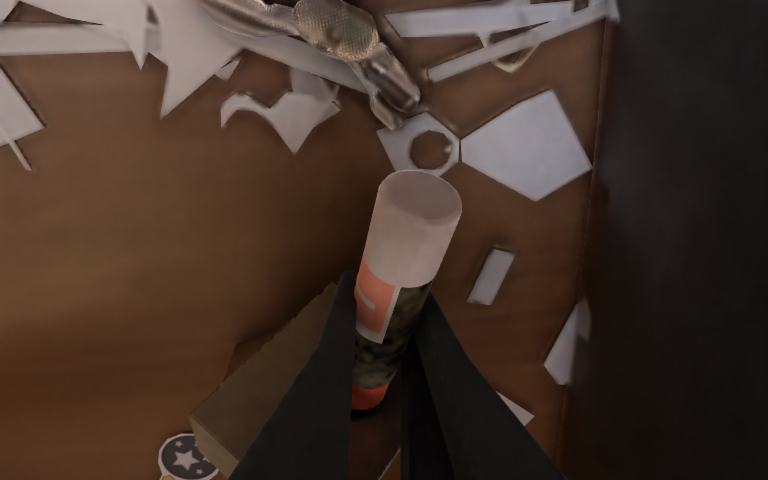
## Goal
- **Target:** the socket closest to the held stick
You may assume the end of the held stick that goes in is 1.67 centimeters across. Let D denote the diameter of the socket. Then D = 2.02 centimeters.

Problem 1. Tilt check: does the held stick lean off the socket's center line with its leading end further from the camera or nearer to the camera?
nearer
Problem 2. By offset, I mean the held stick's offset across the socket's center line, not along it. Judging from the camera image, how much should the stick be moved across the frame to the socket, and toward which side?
2 mm toward the left
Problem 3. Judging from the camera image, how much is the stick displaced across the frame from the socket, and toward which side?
2 mm toward the right
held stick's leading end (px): (360, 386)
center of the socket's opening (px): (353, 388)
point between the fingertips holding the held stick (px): (380, 287)
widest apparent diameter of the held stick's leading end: 52 px
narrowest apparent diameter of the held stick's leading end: 47 px
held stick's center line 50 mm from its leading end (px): (391, 289)
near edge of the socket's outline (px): (344, 416)
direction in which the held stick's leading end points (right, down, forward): [-0.19, 0.70, 0.69]
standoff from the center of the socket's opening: 3 mm
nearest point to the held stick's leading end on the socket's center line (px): (355, 384)
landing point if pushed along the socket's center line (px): (358, 390)
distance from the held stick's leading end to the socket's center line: 2 mm
